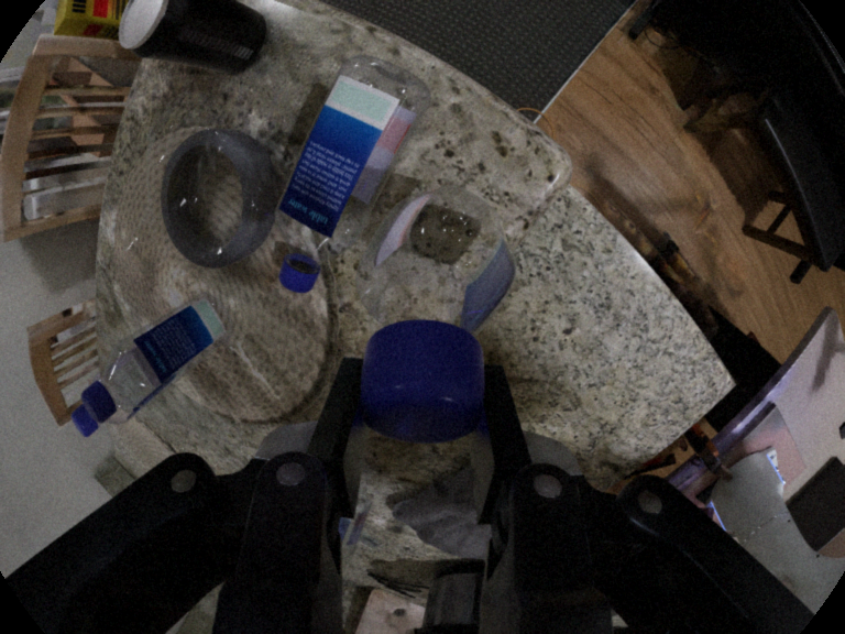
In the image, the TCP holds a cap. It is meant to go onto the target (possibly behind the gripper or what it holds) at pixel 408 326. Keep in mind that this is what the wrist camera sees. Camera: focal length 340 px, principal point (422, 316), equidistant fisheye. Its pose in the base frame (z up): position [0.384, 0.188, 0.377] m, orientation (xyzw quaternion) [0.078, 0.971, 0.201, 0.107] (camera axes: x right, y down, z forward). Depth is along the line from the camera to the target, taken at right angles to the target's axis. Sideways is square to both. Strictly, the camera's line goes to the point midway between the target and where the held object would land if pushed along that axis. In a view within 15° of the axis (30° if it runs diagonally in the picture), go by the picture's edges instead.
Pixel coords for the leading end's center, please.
(424, 356)

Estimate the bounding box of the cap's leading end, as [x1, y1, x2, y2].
[365, 318, 483, 385]

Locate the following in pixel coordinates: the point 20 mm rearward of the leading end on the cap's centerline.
(420, 426)

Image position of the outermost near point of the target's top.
(423, 288)

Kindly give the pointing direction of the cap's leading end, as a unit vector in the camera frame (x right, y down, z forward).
[0.05, -0.75, 0.66]

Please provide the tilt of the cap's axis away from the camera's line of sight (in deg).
56°

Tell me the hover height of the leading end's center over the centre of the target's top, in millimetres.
11.5 mm

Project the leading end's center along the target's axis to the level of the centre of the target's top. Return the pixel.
(430, 337)

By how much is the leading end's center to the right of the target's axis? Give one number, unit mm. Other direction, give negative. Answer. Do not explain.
7.2

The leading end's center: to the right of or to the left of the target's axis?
right

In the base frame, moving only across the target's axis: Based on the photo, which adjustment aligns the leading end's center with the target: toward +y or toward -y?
-y

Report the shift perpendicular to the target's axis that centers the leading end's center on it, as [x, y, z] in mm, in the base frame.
[5.9, -4.3, 0.0]

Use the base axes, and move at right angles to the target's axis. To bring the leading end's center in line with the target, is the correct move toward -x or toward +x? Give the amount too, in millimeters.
+x, 5.9 mm

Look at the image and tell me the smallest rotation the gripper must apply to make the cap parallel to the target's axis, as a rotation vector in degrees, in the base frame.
[25, 2, 0]

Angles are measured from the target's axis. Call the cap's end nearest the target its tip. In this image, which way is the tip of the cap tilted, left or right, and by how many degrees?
Left, 14 degrees

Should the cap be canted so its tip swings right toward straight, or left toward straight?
Right

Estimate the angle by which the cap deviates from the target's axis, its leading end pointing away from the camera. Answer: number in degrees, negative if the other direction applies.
-21

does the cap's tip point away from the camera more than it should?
no

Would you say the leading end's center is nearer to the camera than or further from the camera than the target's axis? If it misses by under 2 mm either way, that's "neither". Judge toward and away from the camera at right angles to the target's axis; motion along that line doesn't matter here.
neither

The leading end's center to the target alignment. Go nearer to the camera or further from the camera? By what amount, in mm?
nearer, 0.6 mm

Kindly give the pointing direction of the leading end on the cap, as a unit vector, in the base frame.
[0.03, -0.43, -0.90]
